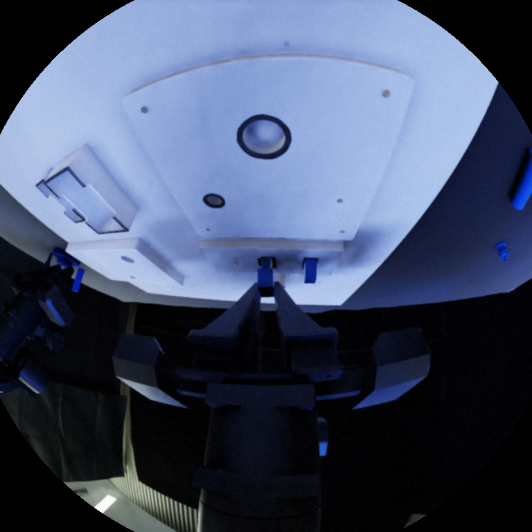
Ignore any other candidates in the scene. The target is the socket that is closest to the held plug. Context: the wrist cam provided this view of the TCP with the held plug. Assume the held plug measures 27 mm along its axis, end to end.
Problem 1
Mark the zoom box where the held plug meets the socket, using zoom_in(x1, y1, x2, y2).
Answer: zoom_in(230, 220, 330, 320)
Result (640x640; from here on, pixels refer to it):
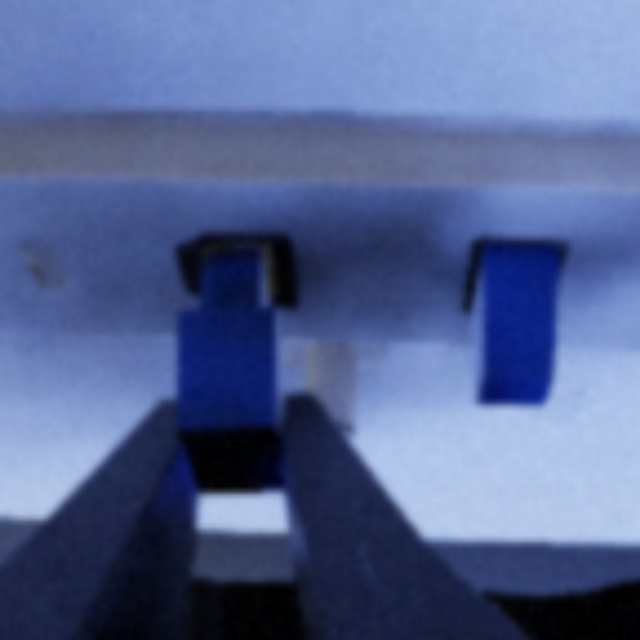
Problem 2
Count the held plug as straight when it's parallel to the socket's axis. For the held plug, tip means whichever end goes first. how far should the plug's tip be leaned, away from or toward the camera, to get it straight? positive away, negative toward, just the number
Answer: -6.6°
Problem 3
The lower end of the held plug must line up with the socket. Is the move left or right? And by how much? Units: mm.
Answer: right, 0.5 mm
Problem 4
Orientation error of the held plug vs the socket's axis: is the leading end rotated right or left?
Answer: left
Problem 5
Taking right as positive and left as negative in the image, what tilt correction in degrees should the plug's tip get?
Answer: 3.9°
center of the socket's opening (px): [240, 272]
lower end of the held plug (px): [236, 279]
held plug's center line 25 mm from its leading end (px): [236, 451]
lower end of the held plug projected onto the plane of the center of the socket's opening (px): [237, 266]
